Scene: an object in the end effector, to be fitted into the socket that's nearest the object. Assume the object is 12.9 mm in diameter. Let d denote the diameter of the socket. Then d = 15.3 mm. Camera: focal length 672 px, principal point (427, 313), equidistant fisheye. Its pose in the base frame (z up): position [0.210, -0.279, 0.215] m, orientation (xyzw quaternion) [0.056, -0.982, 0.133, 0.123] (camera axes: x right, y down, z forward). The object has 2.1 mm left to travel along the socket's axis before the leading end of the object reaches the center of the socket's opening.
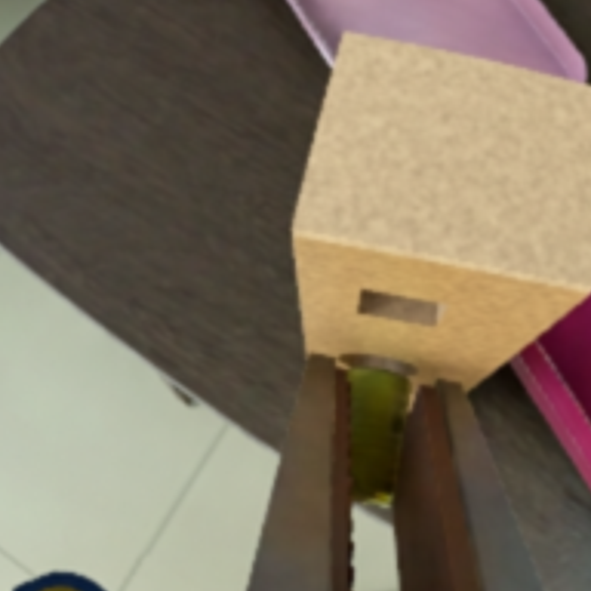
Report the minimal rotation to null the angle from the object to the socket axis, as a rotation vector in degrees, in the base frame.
[-1, 0, 0]
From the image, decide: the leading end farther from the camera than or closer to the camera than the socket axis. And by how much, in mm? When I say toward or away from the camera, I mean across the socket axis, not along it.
Hard to tell from this view: somewhere between 5.0 mm closer and 7.0 mm farther. A closer look or another angle would help.
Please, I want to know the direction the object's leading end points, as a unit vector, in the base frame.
[-0.07, -1.00, -0.01]
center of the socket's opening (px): (378, 365)
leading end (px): (377, 374)
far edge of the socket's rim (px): (377, 373)
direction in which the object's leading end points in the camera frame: [0.14, -0.94, 0.30]
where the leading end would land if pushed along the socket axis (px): (379, 363)
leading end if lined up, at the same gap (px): (376, 376)
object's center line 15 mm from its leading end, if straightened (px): (363, 457)
